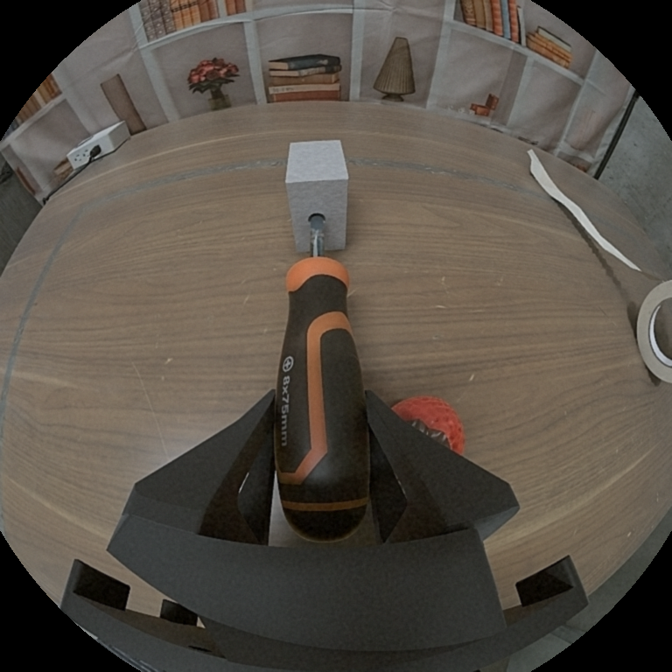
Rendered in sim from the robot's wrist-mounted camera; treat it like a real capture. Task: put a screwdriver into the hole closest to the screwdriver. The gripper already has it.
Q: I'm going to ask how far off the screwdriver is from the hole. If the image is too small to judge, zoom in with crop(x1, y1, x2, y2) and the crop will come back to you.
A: crop(270, 180, 370, 280)
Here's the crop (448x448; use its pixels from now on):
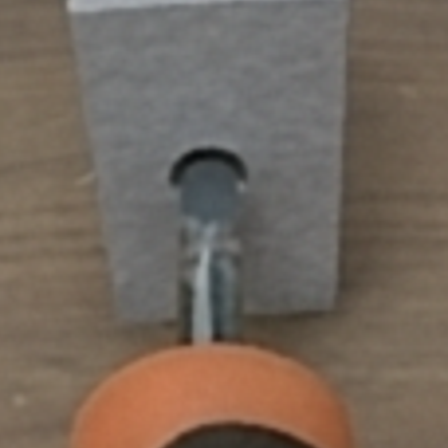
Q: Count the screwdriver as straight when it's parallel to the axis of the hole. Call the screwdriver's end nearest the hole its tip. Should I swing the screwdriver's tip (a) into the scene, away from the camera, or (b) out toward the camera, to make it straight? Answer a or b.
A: b
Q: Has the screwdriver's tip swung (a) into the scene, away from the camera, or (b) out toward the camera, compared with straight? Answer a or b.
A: a
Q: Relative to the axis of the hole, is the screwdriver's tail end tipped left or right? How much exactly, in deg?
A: left, 1°
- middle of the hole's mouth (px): [208, 176]
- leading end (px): [209, 181]
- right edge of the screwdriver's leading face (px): [238, 180]
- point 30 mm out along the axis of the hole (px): [215, 325]
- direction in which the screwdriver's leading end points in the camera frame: [-0.05, -0.88, 0.47]
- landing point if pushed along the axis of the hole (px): [209, 174]
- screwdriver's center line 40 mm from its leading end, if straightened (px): [219, 392]
